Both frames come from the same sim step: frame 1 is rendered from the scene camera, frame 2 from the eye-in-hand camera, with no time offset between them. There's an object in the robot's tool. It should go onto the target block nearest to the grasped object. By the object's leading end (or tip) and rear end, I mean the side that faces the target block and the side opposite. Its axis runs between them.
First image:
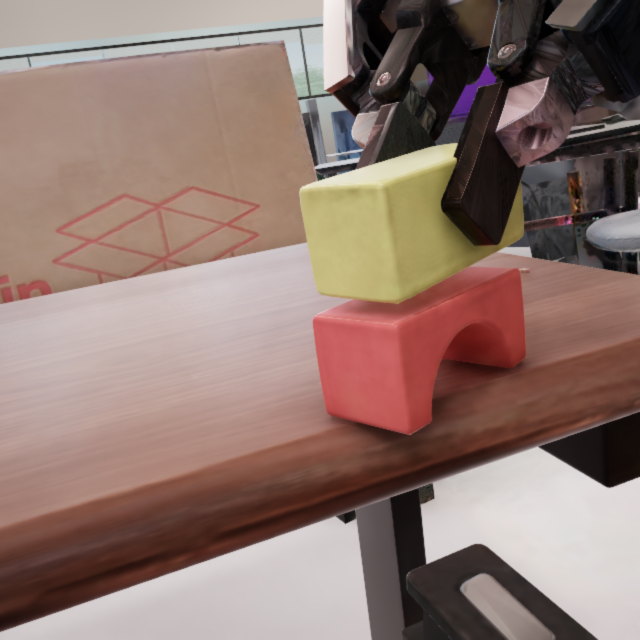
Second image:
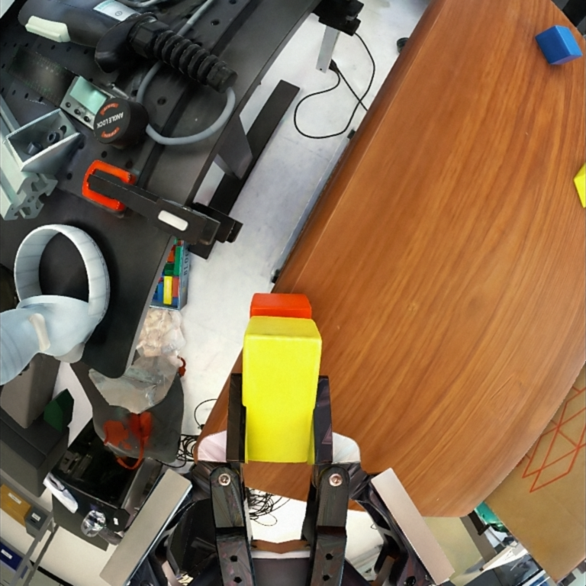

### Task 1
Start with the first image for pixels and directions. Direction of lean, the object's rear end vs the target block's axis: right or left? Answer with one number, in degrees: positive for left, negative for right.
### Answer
+2
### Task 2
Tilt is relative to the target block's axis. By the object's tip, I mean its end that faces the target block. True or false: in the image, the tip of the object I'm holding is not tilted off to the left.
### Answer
True
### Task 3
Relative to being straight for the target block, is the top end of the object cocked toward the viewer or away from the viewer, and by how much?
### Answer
Toward the viewer, 4°
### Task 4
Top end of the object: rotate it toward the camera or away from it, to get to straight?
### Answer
Away
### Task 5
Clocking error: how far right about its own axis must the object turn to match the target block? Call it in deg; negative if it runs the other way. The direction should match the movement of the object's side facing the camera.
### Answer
+2
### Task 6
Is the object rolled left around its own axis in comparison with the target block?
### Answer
Yes
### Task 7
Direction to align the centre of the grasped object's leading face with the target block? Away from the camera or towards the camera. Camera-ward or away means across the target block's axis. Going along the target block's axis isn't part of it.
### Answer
Towards
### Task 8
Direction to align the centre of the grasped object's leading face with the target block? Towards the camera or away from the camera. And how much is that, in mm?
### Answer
Towards, 2.4 mm
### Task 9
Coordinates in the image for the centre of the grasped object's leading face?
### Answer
(425, 265)
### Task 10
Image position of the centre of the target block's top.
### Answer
(421, 289)
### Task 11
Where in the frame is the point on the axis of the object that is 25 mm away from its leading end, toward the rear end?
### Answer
(413, 176)
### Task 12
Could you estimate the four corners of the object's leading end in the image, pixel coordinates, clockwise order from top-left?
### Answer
(314, 296), (445, 236), (527, 237), (399, 306)
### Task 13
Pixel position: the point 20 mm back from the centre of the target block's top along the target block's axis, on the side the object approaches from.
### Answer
(413, 218)
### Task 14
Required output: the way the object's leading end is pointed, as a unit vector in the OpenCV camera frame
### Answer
[0.18, 0.93, 0.31]
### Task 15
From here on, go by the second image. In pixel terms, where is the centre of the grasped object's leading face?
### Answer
(278, 376)
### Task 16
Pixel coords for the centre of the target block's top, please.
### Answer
(278, 364)
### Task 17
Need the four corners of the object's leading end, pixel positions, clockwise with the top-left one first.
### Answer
(250, 314), (314, 318), (303, 427), (248, 424)
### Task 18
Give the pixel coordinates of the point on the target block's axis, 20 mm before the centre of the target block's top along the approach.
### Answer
(279, 385)
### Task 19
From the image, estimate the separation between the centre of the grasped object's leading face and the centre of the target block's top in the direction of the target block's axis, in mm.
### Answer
6.1 mm
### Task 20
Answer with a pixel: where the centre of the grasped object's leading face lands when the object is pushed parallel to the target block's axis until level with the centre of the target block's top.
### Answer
(278, 370)
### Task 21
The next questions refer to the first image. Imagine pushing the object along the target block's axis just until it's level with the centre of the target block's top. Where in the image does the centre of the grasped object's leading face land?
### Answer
(428, 286)
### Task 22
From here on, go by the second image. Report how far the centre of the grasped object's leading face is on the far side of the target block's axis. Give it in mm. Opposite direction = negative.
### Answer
+3.1
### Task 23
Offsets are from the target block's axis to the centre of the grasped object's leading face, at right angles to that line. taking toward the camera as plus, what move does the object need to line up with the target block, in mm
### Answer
+3.1 mm
